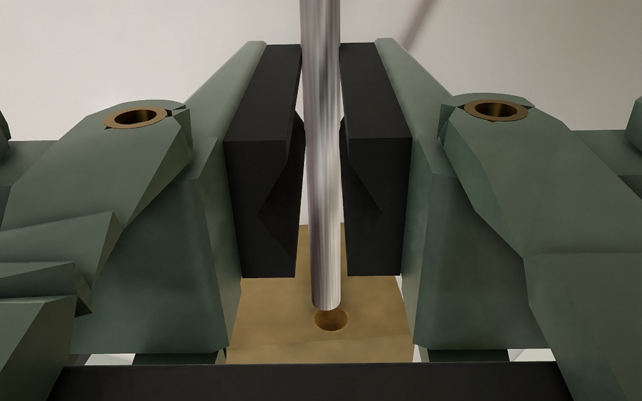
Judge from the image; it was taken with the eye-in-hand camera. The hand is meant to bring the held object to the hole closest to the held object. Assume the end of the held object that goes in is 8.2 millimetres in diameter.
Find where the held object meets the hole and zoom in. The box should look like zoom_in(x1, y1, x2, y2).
zoom_in(240, 210, 410, 380)
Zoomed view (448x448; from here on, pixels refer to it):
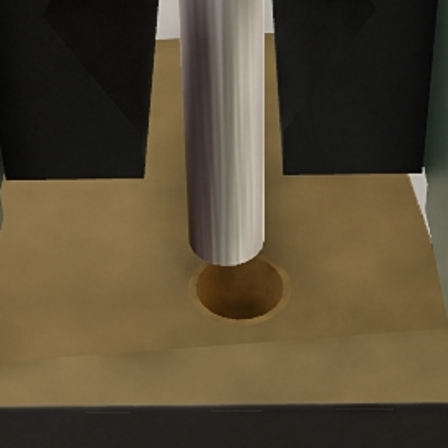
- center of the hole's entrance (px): [239, 286]
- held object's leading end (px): [226, 240]
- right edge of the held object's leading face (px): [264, 240]
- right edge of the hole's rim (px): [284, 286]
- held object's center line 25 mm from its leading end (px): [222, 50]
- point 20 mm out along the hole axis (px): [239, 138]
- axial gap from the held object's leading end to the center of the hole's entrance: 3.2 mm
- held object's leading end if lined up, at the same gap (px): [239, 264]
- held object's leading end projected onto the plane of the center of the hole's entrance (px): [226, 263]
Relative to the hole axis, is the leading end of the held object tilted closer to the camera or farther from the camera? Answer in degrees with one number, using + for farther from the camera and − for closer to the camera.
1
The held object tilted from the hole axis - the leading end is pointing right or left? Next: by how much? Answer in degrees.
0°
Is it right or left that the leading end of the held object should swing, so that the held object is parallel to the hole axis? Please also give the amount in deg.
0°
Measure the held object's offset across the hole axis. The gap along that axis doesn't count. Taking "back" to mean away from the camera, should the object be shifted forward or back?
forward
